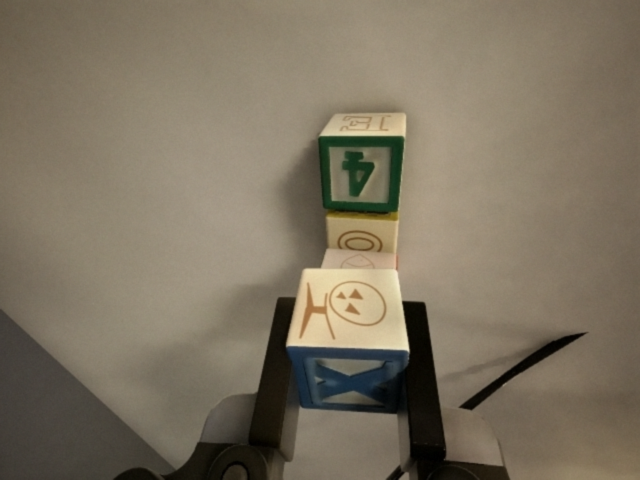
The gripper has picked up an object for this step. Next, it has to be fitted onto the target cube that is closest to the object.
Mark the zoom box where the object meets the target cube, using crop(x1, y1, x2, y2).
crop(200, 180, 440, 420)
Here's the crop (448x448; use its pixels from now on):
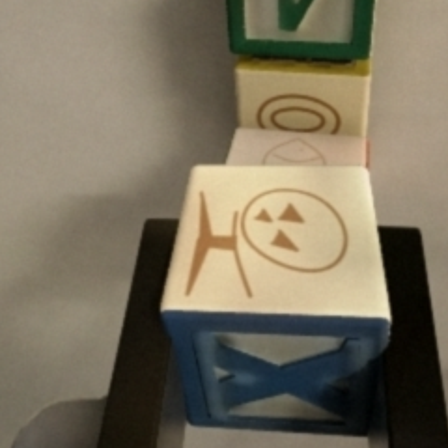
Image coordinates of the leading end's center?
x=281, y=224
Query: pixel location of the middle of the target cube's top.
x=300, y=100
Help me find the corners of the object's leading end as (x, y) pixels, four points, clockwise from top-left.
x=190, y=162, x=368, y=161, x=361, y=279, x=208, y=275
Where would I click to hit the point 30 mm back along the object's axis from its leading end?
x=275, y=378
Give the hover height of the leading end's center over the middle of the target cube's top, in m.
0.033 m
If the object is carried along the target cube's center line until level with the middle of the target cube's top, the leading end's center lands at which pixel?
x=301, y=117
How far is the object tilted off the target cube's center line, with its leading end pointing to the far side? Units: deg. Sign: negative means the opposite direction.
1.7
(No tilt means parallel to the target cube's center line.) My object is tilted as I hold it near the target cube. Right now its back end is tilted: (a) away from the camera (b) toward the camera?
b
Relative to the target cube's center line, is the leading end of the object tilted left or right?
Left
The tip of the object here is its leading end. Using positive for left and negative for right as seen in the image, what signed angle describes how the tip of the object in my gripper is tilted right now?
6.1°
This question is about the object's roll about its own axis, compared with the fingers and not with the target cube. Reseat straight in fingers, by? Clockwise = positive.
+2.0°
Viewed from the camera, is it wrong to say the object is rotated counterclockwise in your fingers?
No
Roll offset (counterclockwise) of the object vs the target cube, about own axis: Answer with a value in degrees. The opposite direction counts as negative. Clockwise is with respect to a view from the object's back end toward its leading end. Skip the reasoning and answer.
0.8
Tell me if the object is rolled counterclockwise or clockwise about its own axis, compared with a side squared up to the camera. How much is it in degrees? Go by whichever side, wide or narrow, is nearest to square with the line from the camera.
Counterclockwise, 3.6°
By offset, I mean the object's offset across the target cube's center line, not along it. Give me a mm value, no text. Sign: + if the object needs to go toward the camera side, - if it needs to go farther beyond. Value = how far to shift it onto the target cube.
5
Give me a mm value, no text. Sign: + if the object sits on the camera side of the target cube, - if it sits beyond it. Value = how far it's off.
-5
